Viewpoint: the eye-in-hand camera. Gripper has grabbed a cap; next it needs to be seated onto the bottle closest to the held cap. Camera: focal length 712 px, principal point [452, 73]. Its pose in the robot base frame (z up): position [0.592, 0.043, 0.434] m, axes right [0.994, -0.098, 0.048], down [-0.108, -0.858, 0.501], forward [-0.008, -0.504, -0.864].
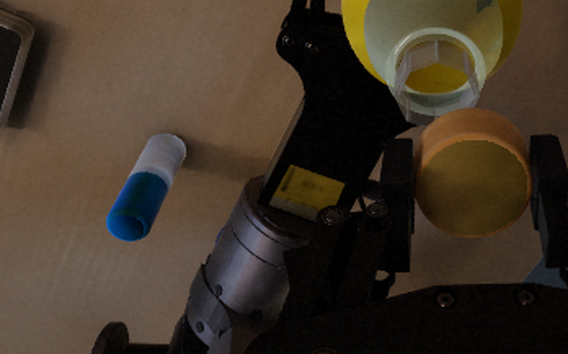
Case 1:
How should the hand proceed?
Tilt the cap's tail end 11° away from the camera, pivoting on its leading end. Shift the cap 0.008 m left and 0.005 m towards the camera. Then guide it straight on.
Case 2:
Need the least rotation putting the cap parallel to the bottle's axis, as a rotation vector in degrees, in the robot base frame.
[11, 0, 0]
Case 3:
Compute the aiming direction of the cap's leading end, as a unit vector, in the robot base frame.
[0.01, -0.18, -0.98]
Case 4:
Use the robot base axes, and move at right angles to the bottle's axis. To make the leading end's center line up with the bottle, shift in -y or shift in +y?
+y
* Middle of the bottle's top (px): [437, 96]
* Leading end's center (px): [470, 159]
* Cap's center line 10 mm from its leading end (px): [472, 177]
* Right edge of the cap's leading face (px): [527, 155]
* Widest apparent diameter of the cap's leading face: 114 px
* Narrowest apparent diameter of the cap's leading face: 102 px
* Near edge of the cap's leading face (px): [466, 107]
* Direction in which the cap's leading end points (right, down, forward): [-0.02, -0.34, 0.94]
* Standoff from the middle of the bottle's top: 0.026 m
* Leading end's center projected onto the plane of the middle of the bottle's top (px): [464, 108]
